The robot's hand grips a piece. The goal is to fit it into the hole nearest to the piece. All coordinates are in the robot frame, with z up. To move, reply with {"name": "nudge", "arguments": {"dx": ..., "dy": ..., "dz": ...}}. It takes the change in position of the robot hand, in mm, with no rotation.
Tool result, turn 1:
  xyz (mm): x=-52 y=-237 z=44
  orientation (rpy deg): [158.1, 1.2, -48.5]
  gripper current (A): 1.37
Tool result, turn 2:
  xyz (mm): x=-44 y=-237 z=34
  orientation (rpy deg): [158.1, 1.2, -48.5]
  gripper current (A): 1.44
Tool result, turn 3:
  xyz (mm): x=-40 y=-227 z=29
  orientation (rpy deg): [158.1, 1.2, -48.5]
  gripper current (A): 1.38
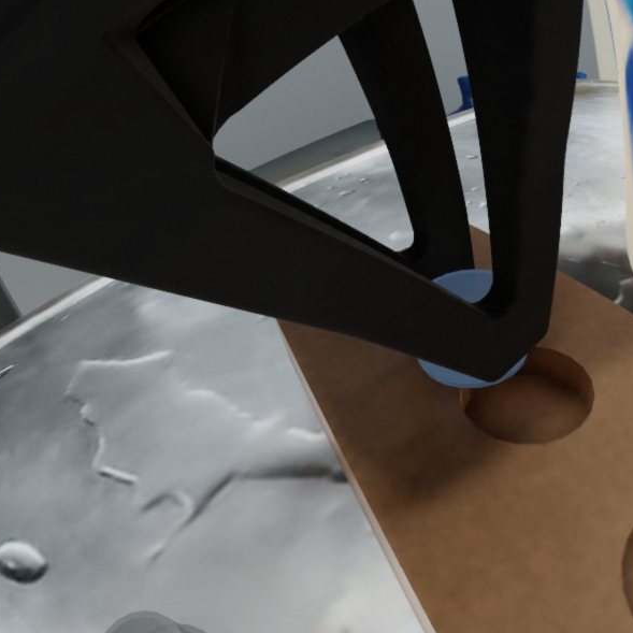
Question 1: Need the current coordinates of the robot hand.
x=-40 y=-227 z=29
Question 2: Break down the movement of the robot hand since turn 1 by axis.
x=12 y=10 z=-15
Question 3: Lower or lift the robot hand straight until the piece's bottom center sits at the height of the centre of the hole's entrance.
{"name": "nudge", "arguments": {"dx": 0, "dy": 0, "dz": -1}}
